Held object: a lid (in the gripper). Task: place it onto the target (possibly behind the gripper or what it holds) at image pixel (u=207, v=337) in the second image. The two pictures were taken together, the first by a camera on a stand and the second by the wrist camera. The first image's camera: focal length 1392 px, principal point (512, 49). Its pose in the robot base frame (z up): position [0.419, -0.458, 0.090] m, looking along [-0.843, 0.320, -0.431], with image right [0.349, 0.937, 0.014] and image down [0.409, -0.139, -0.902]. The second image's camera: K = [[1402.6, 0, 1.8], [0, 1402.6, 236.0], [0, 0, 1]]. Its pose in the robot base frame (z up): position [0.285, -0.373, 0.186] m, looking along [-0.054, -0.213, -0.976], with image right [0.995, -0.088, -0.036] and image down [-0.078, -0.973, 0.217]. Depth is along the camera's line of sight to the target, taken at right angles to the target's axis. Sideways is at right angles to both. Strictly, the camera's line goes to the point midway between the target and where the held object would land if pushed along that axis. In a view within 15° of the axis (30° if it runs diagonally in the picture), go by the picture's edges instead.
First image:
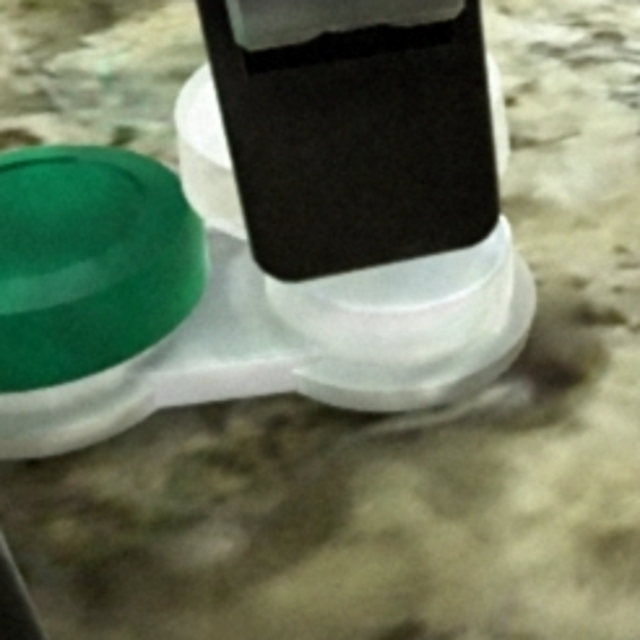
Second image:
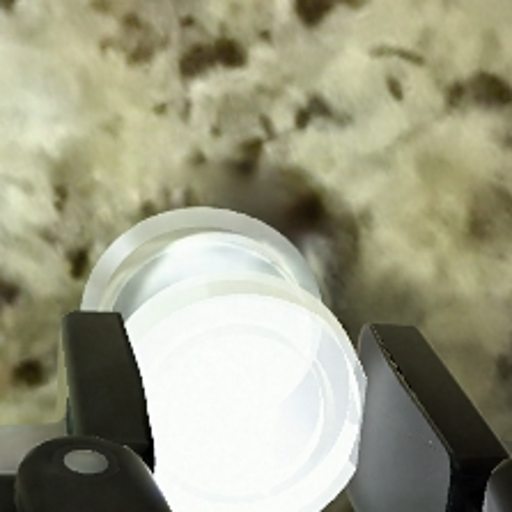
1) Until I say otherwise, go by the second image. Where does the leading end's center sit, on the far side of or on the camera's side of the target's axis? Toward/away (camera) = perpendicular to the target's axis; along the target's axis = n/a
far side
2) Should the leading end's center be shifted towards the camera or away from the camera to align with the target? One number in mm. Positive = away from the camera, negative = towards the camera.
-4.4
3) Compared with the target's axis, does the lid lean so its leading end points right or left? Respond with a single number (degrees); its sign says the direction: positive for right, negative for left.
0
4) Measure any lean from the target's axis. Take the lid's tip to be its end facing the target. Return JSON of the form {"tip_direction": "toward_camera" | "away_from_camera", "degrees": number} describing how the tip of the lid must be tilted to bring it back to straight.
{"tip_direction": "away_from_camera", "degrees": 4}
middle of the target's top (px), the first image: (386, 234)
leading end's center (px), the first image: (346, 155)
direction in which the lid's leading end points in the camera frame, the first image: [0.04, 0.88, 0.47]
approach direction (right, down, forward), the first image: [-0.01, 0.90, 0.43]
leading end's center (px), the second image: (229, 395)
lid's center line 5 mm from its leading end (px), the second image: (235, 411)
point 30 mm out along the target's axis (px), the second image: (236, 417)
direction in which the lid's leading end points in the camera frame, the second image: [0.01, -0.28, 0.96]
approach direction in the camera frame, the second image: [0.04, -0.22, 0.98]
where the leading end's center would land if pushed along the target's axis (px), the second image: (218, 367)
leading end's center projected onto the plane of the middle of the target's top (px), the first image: (350, 248)
